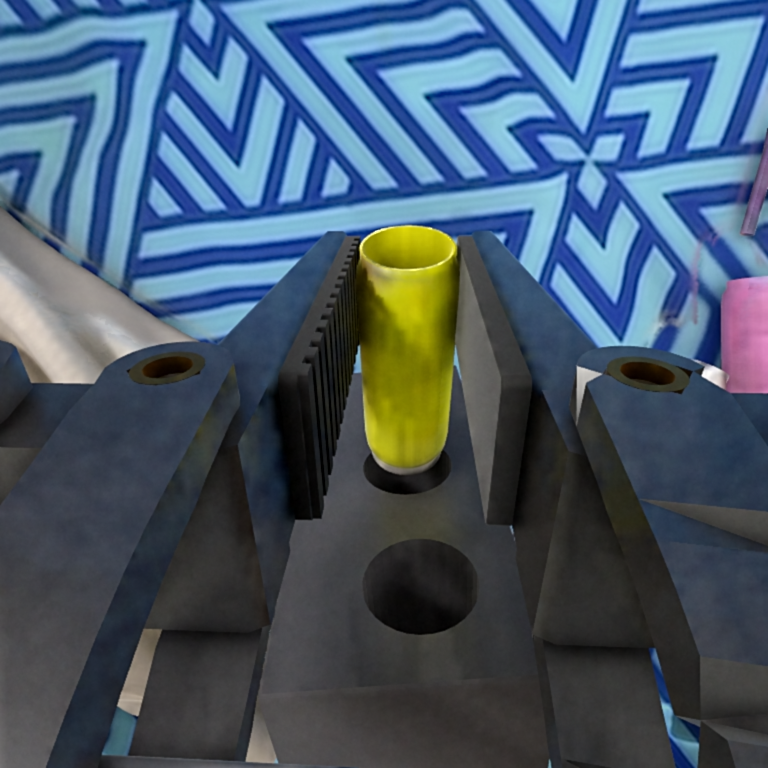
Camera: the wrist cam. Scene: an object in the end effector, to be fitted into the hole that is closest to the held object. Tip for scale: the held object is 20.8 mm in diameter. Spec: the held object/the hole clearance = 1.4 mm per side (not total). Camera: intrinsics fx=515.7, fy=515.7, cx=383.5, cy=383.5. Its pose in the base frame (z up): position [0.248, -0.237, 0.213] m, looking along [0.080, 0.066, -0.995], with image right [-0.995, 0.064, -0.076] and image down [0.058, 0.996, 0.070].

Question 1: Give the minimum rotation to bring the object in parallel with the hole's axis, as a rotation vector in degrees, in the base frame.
[13, 1, 3]
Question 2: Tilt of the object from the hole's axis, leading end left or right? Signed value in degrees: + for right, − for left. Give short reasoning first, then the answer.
Leading end at [406, 447]
50 mm back along its center line: [407, 280]
If it were straight, that would be at [394, 258]
The difference has a component of 11.4 px right
At about 4.83 px/mm, that's 11.4 / 4.83 = 2.4 mm
Its tail end leans asin(2.4 / 50) = 3° that way, so its leading end points left
So: -3
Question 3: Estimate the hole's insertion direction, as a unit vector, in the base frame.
[0.02, 0.91, -0.42]
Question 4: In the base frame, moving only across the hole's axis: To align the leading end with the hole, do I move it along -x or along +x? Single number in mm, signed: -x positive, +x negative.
0.0
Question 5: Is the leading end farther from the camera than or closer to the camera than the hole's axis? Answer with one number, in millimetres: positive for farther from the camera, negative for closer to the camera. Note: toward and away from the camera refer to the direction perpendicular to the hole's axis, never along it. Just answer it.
0.3
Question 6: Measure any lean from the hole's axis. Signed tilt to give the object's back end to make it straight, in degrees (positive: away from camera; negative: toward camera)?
+14°
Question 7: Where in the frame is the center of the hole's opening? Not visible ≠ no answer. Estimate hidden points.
[407, 465]
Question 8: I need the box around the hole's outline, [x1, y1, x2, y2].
[363, 439, 451, 494]
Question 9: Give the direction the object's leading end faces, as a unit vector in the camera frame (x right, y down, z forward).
[0.02, 0.74, 0.67]
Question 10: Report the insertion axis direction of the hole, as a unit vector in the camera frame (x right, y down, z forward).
[0.07, 0.88, 0.48]
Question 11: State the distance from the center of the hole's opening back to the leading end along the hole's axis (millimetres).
5.6
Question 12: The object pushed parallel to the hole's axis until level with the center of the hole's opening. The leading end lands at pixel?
[407, 464]
